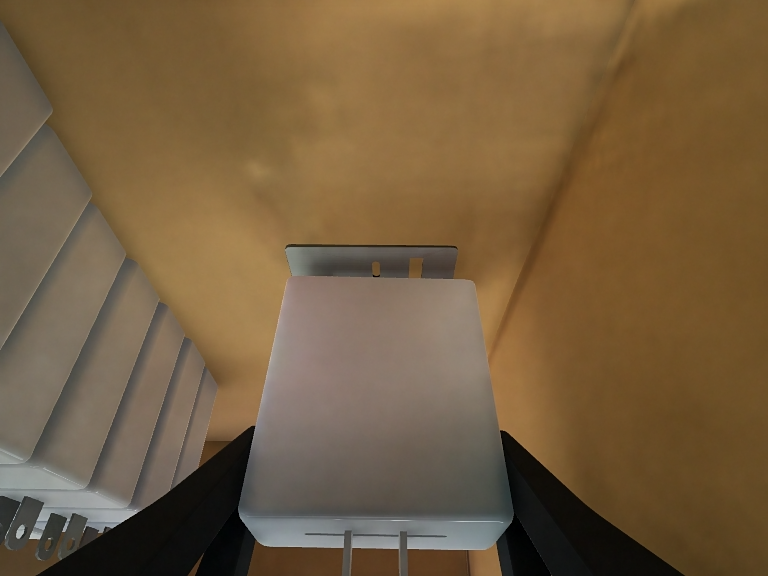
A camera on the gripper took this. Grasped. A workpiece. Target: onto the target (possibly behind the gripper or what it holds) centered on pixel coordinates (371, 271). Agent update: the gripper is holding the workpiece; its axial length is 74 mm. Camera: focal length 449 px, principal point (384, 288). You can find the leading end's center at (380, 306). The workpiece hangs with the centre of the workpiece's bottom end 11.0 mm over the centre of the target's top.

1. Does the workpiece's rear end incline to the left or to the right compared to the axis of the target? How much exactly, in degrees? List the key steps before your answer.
Leading end at (380, 306)
50 mm back along its center line: (376, 476)
If it were straight, that would be at (377, 482)
The difference has a component of 0.6 px to the left
At about 4.36 px/mm, that's 0.6 / 4.36 = 0.1 mm
Its rear end leans asin(0.1 / 50) = 0° that way
=> 0°
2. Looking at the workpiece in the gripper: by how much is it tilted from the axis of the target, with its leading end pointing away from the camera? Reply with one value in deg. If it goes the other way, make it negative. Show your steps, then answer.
If it were straight, the workpiece would be seen about 55° from end-on
It's seen about 50° from end-on
Its rear end leans 55 - 50 = 5° nearer to the camera, so its leading end points further from the camera
=> 5
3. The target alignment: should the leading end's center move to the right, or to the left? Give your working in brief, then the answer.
Leading end at (380, 306), target at (371, 271)
Gap along the axis ≈ 11.0 mm
Pushed straight on, it lands at (381, 277)
Its miss has a component of 9.3 px to the right
Scale that way ≈ 3.2 px/mm
Offset = 9.3 / 3.2 = 2.9 mm
=> left
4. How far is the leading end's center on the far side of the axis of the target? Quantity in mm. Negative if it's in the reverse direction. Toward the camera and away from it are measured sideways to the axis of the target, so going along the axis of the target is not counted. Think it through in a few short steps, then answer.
Leading end at (380, 306), target at (371, 271)
Gap along the axis ≈ 11.0 mm
Pushed straight on, it lands at (381, 277)
Its miss has a component of 5.4 px further from the camera
Scale that way ≈ 2.0 px/mm
Offset = 5.4 / 2.0 = 2.7 mm
=> 2.7
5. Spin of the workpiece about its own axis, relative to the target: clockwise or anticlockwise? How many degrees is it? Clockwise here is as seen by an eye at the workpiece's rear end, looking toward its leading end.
clockwise, 1°
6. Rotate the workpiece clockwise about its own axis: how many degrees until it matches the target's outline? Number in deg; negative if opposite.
-1
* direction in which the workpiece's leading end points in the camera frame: [0.01, -0.74, 0.67]
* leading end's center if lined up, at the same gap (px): (370, 300)
